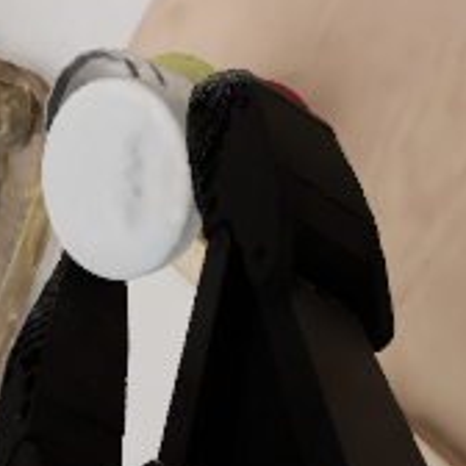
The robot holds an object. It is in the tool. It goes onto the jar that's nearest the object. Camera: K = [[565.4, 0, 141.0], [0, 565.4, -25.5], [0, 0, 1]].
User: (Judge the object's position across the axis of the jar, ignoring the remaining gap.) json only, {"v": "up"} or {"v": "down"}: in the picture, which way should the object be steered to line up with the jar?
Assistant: {"v": "up"}
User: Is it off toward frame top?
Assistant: No
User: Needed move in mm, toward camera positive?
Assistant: -53.0 mm
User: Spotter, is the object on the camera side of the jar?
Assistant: Yes
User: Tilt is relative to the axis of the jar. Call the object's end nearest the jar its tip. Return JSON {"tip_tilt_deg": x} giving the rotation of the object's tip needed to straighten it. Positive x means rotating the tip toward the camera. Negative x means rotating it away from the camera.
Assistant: {"tip_tilt_deg": 3}
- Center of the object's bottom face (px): (129, 171)
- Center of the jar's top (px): (87, 107)
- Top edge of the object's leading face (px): (142, 78)
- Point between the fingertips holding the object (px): (154, 147)
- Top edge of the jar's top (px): (104, 47)
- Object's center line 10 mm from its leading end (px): (109, 173)
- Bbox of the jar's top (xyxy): [43, 48, 135, 172]
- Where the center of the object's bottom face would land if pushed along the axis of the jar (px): (177, 181)
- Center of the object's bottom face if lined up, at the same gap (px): (39, 92)
